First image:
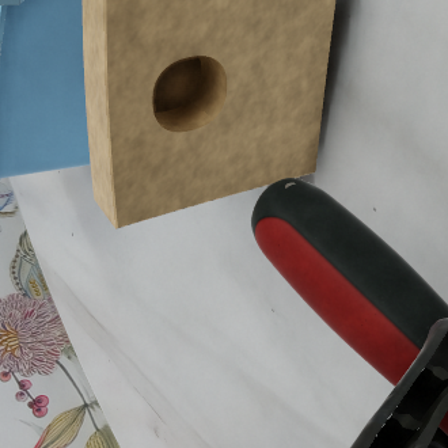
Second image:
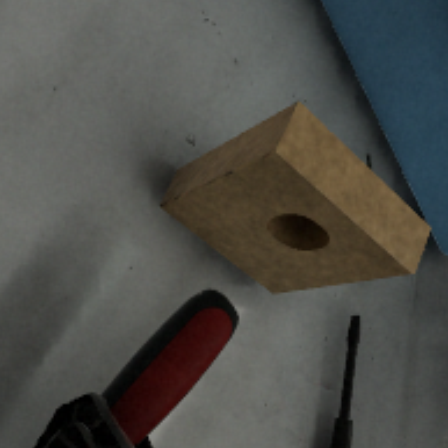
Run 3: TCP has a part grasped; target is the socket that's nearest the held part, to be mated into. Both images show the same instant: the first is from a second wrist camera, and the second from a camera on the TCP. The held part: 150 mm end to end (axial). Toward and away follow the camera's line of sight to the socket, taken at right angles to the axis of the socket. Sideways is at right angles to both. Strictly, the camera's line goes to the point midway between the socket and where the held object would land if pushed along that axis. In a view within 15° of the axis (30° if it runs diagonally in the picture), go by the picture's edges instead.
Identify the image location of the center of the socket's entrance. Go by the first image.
(190, 94)

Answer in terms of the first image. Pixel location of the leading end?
(269, 197)

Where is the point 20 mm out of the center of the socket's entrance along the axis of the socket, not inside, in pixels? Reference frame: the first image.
(229, 123)

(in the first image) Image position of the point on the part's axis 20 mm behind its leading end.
(329, 259)

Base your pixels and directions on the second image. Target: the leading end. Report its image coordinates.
(225, 300)

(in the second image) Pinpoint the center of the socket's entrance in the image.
(297, 232)

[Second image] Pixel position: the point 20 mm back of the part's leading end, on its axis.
(182, 346)

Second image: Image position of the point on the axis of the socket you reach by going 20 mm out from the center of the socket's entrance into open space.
(275, 284)

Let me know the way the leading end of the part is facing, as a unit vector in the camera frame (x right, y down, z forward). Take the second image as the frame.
[0.68, -0.69, 0.24]

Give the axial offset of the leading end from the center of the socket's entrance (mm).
33.6

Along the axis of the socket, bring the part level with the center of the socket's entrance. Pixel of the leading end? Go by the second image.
(265, 212)

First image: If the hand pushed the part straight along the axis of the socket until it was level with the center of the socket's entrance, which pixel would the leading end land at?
(199, 139)

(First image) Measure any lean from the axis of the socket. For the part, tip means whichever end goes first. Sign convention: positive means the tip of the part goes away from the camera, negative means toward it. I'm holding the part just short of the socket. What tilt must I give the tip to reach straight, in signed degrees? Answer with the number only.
16

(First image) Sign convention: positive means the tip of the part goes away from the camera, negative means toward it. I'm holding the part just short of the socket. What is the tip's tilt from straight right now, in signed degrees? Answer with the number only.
-16

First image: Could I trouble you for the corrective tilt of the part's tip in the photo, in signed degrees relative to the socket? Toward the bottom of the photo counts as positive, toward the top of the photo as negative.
+6°

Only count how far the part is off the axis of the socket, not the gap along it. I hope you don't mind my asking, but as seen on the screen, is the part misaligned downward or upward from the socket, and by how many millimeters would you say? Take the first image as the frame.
Downward, 7.2 mm

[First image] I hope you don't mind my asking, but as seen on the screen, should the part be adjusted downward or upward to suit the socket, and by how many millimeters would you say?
Upward, 7.2 mm

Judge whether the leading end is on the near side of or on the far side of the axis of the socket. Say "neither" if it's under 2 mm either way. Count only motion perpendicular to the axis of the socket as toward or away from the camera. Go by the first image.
far side

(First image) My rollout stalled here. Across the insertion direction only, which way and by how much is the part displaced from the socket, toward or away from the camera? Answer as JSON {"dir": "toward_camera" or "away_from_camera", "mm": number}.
{"dir": "away_from_camera", "mm": 10.6}
